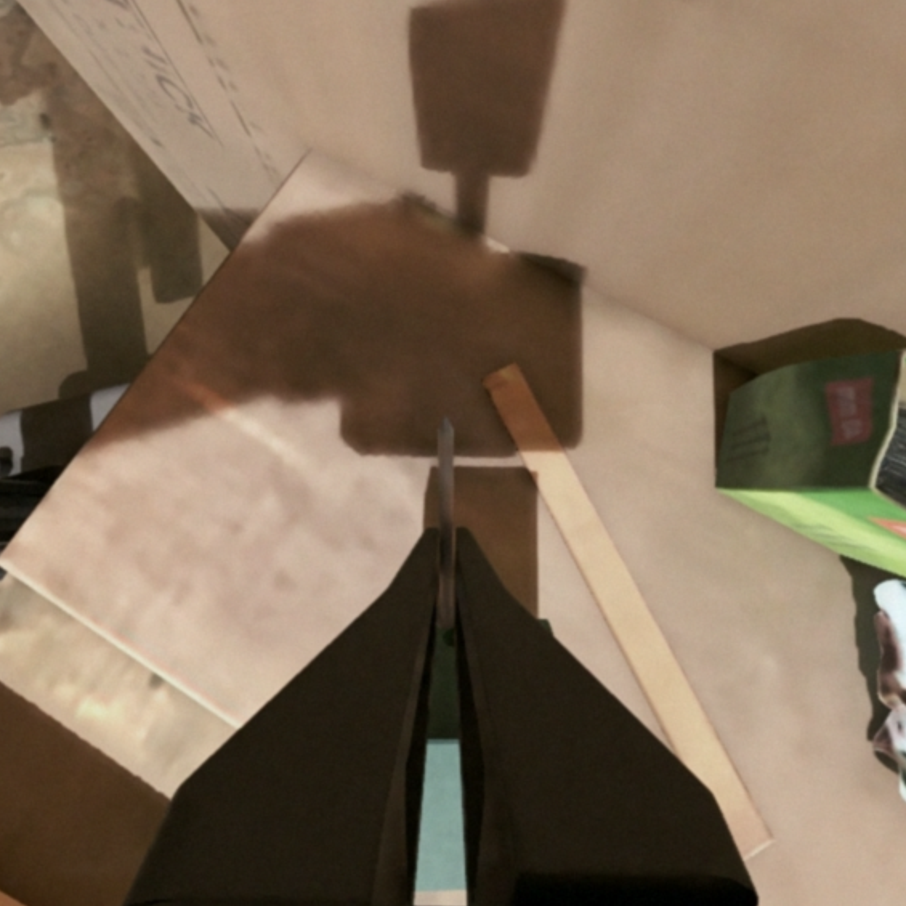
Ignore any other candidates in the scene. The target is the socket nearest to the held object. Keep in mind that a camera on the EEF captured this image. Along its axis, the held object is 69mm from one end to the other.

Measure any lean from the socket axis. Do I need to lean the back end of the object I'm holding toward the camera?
No.
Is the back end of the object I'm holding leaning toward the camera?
Yes.
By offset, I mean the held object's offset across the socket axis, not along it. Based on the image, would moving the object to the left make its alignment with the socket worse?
Yes
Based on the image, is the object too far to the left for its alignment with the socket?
Yes
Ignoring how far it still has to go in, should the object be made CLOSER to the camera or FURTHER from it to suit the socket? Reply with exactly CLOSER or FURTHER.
FURTHER
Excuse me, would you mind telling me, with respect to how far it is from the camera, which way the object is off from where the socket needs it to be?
Too near the camera
